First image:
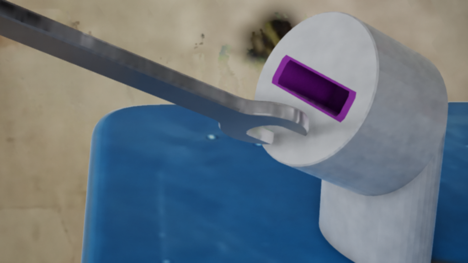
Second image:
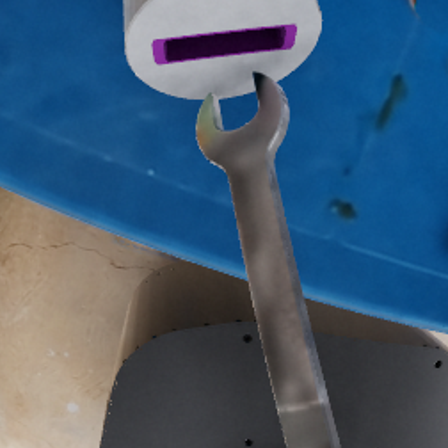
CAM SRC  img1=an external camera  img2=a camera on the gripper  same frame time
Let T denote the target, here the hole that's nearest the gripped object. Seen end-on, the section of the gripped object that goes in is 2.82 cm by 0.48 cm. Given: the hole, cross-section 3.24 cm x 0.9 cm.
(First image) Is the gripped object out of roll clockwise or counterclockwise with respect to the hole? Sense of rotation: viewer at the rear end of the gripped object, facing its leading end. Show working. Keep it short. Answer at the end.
Across its leading end, its midline runs from (289, 140) to (290, 126)
Matched to the hole, that would run from (286, 140) to (293, 127)
So it's rolled about 33° counterclockwise
Final answer: counterclockwise
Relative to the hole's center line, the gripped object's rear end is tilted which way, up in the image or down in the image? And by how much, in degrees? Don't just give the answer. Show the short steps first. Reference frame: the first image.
Leading end at (290, 133)
50 mm back along its center line: (174, 87)
If it were straight, that would be at (177, 84)
The difference has a component of 3.5 px down in the image
At about 3.41 px/mm, that's 3.5 / 3.41 = 1.0 mm
Its rear end leans asin(1.0 / 50) = 1° that way, so its leading end points up in the image
Final answer: down, 1°
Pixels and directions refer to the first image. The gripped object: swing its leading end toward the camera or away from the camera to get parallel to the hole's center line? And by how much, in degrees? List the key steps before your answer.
If it were straight, the gripped object would be seen about 46° from end-on
It's seen about 47° from end-on
Its rear end leans 47 - 46 = 1° away from the camera, so its leading end points toward the camera
Final answer: away, 1°
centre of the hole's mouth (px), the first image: (312, 87)
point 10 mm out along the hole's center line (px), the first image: (292, 77)
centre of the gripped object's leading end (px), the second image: (234, 84)
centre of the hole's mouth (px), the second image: (225, 44)
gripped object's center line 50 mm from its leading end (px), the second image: (267, 252)
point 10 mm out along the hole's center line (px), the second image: (231, 74)
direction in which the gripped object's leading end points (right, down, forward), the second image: [-0.23, -0.88, 0.43]
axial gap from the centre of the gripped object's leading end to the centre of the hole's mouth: 1.7 mm
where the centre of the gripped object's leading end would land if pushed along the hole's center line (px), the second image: (233, 79)
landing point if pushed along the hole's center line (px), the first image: (293, 135)
